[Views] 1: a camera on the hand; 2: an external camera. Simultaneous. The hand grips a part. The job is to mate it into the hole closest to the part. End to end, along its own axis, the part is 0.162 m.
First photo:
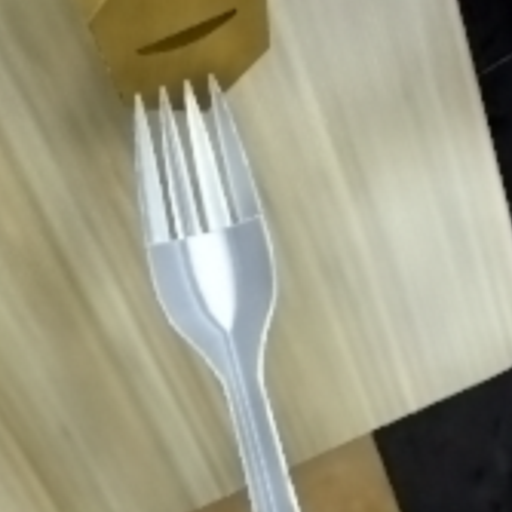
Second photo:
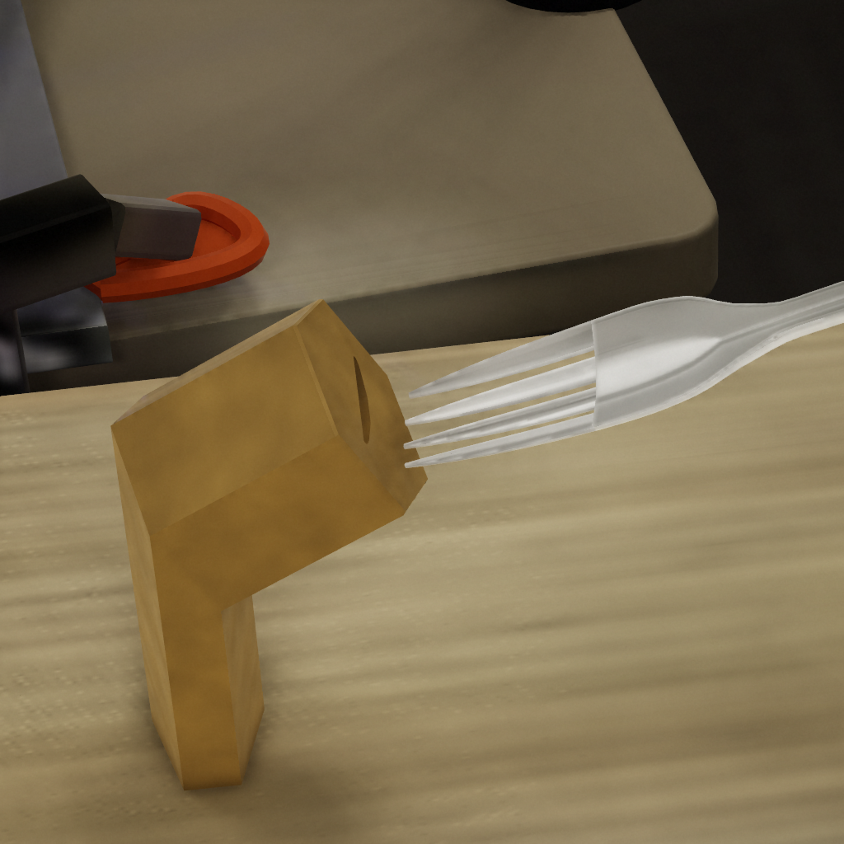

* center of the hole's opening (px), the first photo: (187, 36)
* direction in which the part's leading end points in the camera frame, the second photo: [-0.91, 0.26, 0.33]
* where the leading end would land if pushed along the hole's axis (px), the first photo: (166, 67)
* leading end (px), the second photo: (404, 433)
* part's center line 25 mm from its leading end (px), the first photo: (196, 186)
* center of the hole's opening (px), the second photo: (363, 403)
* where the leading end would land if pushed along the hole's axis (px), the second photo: (381, 445)
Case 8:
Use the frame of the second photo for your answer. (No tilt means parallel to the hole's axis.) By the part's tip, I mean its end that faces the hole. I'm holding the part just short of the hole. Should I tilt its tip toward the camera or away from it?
Toward the camera.
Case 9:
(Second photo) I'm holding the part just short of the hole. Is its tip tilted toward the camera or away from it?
Away from the camera.
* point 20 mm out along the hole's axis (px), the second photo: (462, 350)
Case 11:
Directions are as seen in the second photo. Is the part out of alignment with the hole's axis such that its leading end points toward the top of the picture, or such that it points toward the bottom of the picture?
up
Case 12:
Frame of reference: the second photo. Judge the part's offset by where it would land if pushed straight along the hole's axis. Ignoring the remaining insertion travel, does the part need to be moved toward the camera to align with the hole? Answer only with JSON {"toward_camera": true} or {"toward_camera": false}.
{"toward_camera": false}
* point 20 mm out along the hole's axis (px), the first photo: (220, 108)
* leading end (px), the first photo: (173, 82)
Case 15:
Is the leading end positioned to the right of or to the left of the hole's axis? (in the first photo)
left
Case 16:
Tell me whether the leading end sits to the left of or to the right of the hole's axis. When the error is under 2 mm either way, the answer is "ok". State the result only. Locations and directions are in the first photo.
left
